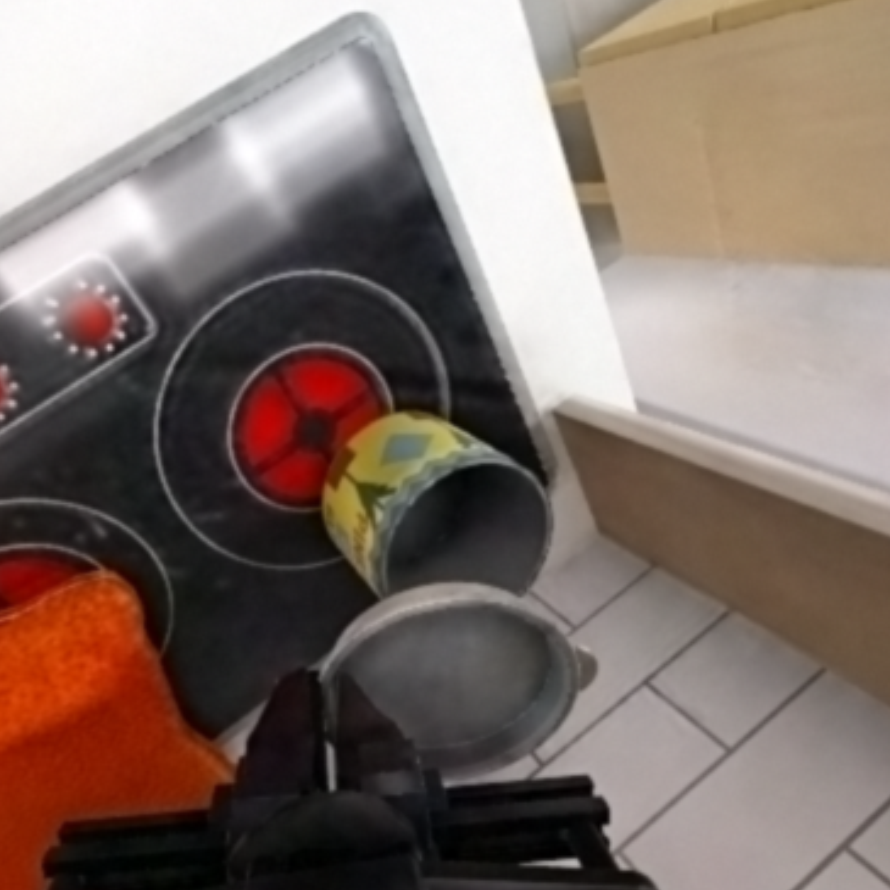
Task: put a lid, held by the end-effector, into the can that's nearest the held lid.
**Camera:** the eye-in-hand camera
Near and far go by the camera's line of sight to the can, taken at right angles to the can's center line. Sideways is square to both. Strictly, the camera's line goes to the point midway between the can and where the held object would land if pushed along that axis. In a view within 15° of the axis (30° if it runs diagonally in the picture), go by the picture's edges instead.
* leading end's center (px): (441, 669)
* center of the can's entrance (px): (470, 551)
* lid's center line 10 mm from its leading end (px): (448, 701)
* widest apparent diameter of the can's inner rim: 186 px
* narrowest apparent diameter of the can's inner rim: 138 px
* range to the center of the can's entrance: 21.2 cm
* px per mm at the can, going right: 3.2
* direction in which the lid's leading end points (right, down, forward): [-0.08, -0.51, 0.86]
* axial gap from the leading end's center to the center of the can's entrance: 37 mm
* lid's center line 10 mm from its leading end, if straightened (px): (461, 694)
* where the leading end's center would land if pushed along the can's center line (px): (380, 595)
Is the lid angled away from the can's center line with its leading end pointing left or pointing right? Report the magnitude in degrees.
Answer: right, 20°
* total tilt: 21°
